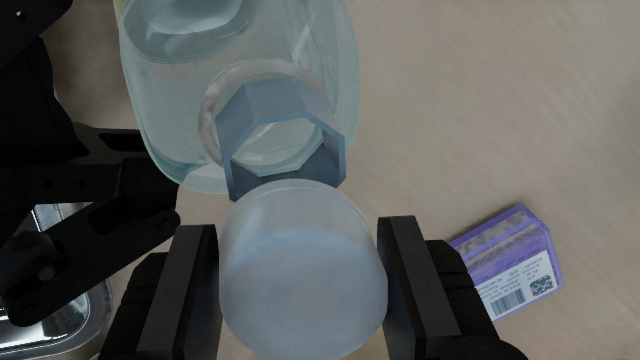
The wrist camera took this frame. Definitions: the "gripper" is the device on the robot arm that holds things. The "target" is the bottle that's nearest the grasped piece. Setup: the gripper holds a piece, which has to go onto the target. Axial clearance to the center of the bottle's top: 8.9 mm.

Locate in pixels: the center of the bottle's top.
x=286, y=168
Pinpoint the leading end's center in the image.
x=295, y=245
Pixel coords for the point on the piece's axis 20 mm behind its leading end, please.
x=296, y=305
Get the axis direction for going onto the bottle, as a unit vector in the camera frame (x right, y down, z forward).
[-0.23, -0.55, 0.80]
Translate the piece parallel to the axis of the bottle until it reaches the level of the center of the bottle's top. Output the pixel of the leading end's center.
x=287, y=219
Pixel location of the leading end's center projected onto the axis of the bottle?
x=294, y=193
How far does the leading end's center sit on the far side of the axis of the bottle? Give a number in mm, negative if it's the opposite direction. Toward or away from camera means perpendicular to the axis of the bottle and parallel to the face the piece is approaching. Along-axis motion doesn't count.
13.3
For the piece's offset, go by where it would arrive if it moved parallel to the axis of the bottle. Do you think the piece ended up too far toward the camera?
No
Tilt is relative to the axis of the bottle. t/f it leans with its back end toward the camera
true
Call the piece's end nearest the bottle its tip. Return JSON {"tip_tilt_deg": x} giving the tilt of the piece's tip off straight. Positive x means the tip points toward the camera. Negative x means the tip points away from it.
{"tip_tilt_deg": -10}
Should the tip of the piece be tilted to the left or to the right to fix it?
The tip should be tilted to the left.
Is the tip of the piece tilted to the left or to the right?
The tip is tilted to the right.
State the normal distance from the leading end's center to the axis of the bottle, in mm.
13.6 mm
